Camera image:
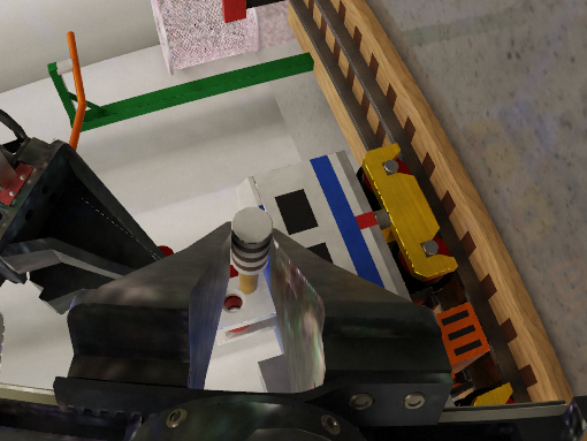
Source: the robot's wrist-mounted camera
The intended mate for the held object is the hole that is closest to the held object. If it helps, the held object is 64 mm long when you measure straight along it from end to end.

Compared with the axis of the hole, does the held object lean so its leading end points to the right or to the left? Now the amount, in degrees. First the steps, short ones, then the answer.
Leading end at (247, 291)
50 mm back along its center line: (250, 241)
If it were straight, that would be at (247, 243)
The difference has a component of 3.8 px to the right
At about 2.82 px/mm, that's 3.8 / 2.82 = 1.3 mm
Its tail end leans asin(1.3 / 50) = 1° that way, so its leading end points to the left
=> left, 1°
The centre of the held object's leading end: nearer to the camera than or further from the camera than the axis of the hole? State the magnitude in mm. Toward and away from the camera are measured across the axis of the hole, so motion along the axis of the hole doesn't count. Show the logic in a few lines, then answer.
Leading end at (247, 291), hole at (232, 301)
Gap along the axis ≈ 10.0 mm
Pushed straight in, it lands at (247, 299)
Its miss has a component of 1.7 px further from the camera
Scale that way ≈ 2.11 px/mm
Offset = 1.7 / 2.11 = 0.8 mm
=> further, 0.8 mm
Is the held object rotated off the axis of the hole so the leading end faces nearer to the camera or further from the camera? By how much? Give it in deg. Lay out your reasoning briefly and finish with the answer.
If it were straight, the held object would be seen about 20° from end-on
It's seen about 21° from end-on
Its tail end leans 21 - 20 = 1° further from the camera, so its leading end points nearer to the camera
=> nearer, 1°
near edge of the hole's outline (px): (233, 312)
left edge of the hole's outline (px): (221, 301)
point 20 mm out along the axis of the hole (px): (231, 285)
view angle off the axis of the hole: 19°
